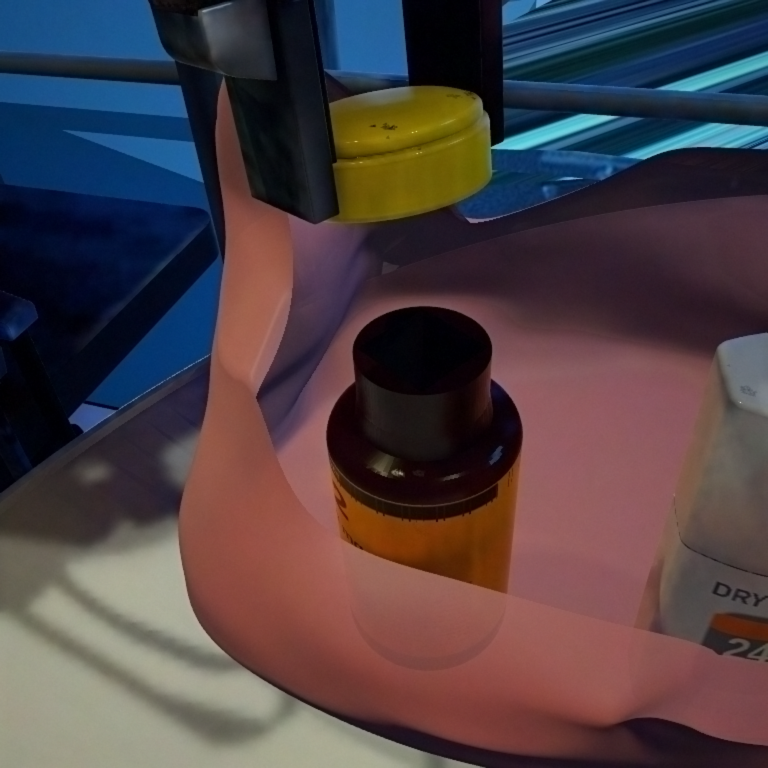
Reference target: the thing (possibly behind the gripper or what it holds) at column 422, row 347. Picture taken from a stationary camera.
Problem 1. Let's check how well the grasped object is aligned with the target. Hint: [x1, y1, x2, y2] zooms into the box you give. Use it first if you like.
[200, 20, 670, 490]
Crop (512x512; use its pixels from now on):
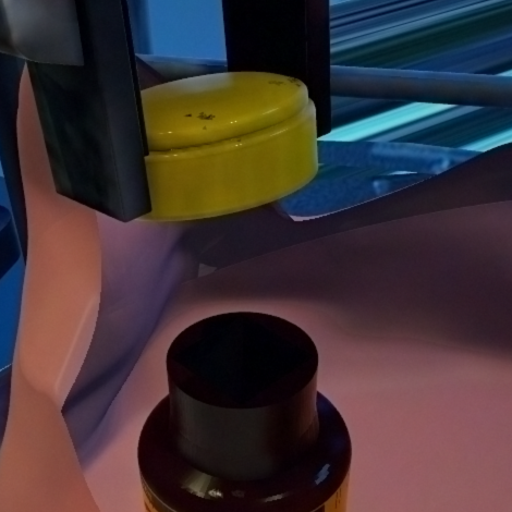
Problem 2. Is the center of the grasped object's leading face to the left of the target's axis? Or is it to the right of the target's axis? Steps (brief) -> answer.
Leading end at [209, 181], target at [241, 357]
Gap along the axis ≈ 37.0 mm
Pushed straight on, it lands at [216, 338]
Its miss has a component of 24.2 px to the left
Scale that way ≈ 4.73 px/mm
Offset = 24.2 / 4.73 = 5.1 mm
Answer: Left
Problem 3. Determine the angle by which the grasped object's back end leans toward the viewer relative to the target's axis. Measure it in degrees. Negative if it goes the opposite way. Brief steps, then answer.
Leading end at [209, 181]
10 mm back along its center line: [200, 127]
If it were straight, that would be at [207, 130]
The difference has a component of 4.9 px away from the viewer
At about 2.45 px/mm, that's 4.9 / 2.45 = 2.0 mm
Its back end leans asin(2.0 / 10) = 12° that way, so its leading end points toward the viewer
Answer: -12
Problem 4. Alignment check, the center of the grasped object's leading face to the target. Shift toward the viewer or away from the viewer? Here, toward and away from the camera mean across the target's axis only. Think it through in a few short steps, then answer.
Leading end at [209, 181], target at [241, 357]
Gap along the axis ≈ 37.0 mm
Pushed straight on, it lands at [216, 338]
Its miss has a component of 19.3 px away from the viewer
Scale that way ≈ 2.97 px/mm
Offset = 19.3 / 2.97 = 6.5 mm
Answer: Toward
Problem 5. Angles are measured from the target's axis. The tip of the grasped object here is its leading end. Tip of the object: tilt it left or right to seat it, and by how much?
Left by 7°
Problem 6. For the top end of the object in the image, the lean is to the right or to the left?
left
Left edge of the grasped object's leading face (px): [104, 198]
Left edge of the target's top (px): [165, 359]
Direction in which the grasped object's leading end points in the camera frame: [0.16, 0.85, 0.50]
